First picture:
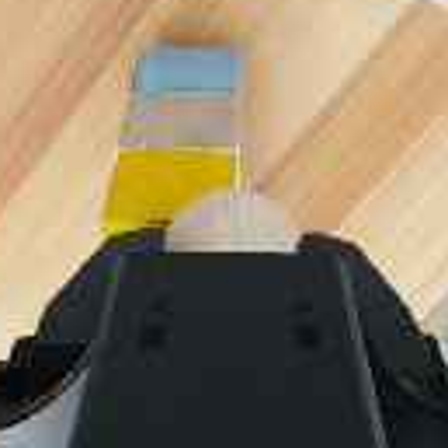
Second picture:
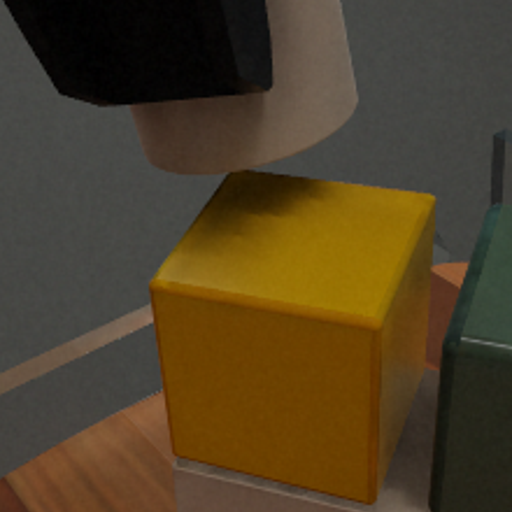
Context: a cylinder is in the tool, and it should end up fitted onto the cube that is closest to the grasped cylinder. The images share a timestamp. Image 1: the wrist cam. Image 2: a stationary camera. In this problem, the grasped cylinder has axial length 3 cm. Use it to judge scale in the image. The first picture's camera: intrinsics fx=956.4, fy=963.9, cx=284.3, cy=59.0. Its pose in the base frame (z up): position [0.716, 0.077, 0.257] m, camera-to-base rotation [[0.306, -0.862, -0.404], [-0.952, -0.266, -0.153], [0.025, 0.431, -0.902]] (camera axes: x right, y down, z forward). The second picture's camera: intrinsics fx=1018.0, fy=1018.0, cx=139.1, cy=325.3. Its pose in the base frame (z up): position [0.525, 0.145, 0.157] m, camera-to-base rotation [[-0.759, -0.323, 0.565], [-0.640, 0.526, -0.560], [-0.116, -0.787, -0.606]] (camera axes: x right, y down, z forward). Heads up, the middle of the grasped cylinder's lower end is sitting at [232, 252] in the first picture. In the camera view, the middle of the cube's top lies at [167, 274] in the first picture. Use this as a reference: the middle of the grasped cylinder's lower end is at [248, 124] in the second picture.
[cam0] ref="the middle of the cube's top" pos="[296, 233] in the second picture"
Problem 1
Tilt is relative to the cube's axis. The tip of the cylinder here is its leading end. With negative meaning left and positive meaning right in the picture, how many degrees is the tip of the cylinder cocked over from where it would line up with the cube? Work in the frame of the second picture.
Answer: 10.0°
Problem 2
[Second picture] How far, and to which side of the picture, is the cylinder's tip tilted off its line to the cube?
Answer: 10.0° to the right
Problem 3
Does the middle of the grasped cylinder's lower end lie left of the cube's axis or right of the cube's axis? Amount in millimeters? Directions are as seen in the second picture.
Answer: Left, 5.4 mm
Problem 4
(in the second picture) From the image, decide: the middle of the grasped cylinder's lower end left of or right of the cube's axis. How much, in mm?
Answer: Left, 5.4 mm
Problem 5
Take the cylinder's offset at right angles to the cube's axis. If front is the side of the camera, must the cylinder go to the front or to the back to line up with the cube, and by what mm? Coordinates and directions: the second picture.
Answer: To the front, 17.1 mm.
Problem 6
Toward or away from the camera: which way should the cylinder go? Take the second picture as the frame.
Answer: Toward the camera
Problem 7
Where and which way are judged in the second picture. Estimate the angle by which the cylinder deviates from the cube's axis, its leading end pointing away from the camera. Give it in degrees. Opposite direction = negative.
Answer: -4.6
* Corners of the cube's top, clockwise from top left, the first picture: [99, 218], [233, 222], [230, 326], [103, 324]
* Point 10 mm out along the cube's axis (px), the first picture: [162, 305]
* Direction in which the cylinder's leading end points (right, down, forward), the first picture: [-0.05, -0.25, 0.97]
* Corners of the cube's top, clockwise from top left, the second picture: [230, 164], [439, 190], [381, 322], [143, 280]
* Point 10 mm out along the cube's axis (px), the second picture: [294, 161]
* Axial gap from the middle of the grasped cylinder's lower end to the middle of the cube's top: 6.4 mm
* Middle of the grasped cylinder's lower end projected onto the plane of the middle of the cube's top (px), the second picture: [251, 167]
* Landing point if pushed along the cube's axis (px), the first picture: [233, 234]
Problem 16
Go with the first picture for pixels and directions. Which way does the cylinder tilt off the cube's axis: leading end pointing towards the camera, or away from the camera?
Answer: Away
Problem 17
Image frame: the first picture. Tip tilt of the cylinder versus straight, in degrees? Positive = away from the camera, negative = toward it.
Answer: +11.0°
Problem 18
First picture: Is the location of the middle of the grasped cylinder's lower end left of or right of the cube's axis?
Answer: Right
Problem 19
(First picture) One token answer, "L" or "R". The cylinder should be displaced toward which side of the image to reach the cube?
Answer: L
